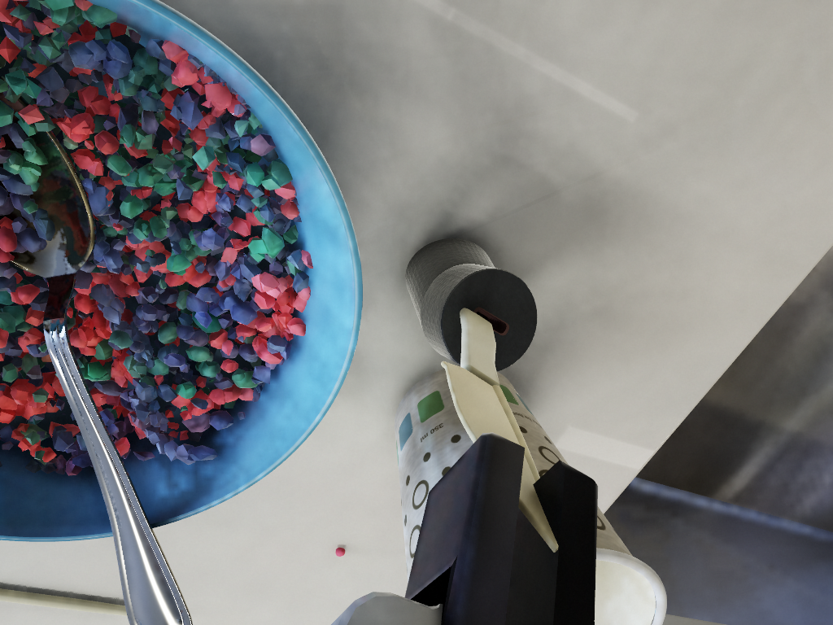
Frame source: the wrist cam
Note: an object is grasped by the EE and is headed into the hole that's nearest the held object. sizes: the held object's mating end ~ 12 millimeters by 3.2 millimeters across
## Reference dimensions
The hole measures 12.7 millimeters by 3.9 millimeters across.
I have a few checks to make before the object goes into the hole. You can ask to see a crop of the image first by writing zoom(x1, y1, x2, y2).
zoom(400, 210, 590, 400)
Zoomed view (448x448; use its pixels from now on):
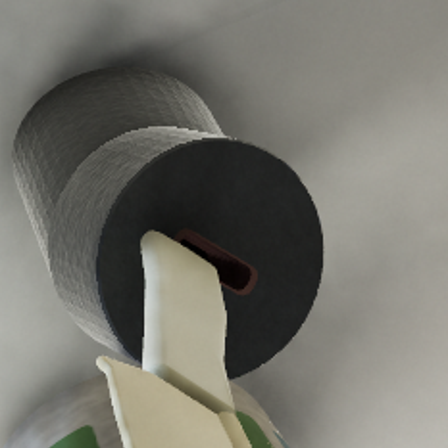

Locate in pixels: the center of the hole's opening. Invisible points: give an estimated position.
(214, 262)

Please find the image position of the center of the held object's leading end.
(178, 254)

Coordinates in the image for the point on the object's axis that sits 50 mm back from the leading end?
(201, 339)

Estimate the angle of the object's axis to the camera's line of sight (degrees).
12°

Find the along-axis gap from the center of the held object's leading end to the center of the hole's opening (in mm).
2 mm

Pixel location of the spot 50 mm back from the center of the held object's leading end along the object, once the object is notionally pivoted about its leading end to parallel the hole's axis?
(358, 320)

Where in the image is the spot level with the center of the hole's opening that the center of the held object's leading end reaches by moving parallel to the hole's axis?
(173, 252)

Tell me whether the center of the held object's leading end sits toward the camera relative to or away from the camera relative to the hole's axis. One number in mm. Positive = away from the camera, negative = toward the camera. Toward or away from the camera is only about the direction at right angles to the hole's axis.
-7

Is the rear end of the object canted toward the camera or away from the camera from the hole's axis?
Toward

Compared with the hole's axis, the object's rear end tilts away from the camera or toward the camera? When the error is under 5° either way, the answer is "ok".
Toward

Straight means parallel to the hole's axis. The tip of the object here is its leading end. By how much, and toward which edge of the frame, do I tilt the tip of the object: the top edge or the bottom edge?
9° toward the bottom edge
